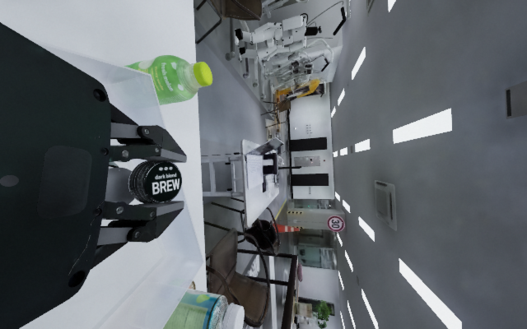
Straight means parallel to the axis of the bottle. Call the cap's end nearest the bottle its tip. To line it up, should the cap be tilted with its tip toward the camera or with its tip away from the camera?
Tilt it 3° with its tip toward the camera.

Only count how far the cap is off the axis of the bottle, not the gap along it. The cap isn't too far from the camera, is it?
Yes, it is.

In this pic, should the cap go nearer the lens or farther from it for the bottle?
Nearer

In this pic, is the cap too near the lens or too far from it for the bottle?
Too far

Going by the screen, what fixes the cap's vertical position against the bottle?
Bring it lower

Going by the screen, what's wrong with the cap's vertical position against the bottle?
It's high

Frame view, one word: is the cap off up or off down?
up
